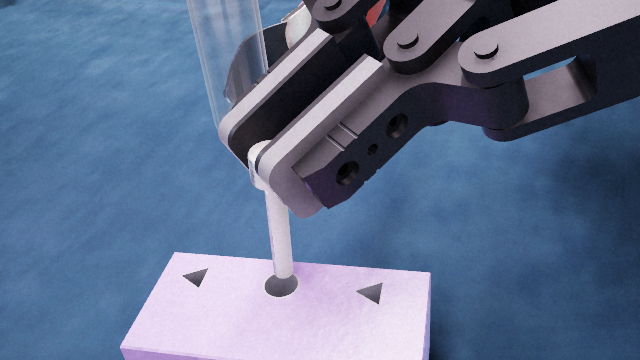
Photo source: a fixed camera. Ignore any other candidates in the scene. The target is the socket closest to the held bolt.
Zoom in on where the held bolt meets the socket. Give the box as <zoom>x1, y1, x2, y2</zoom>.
<zoom>200, 200, 350, 350</zoom>
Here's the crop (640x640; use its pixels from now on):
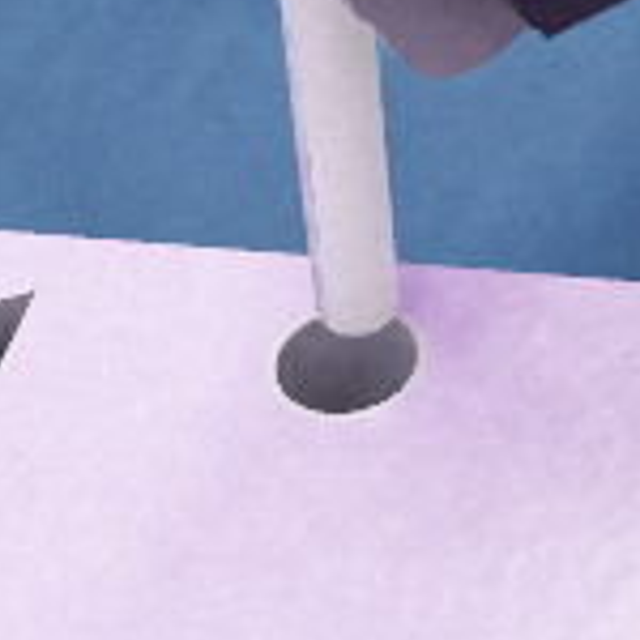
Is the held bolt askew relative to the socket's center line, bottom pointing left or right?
left
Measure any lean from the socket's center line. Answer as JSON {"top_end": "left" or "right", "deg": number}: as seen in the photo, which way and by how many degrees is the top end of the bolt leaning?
{"top_end": "right", "deg": 3}
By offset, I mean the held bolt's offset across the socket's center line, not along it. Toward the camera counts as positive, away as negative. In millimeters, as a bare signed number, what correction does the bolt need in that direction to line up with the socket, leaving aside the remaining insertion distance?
3.7
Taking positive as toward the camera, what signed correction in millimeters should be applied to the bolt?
+3.7 mm
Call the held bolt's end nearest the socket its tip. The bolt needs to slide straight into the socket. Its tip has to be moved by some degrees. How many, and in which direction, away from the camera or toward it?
2 degrees, toward the camera.
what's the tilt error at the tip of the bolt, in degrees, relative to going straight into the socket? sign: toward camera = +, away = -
-2°
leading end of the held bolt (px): (357, 308)
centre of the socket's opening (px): (346, 360)
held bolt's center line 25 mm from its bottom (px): (328, 21)
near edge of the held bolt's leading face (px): (363, 338)
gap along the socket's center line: 0.9 mm
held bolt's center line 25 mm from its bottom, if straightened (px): (304, 16)
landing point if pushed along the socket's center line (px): (359, 317)
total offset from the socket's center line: 4.0 mm
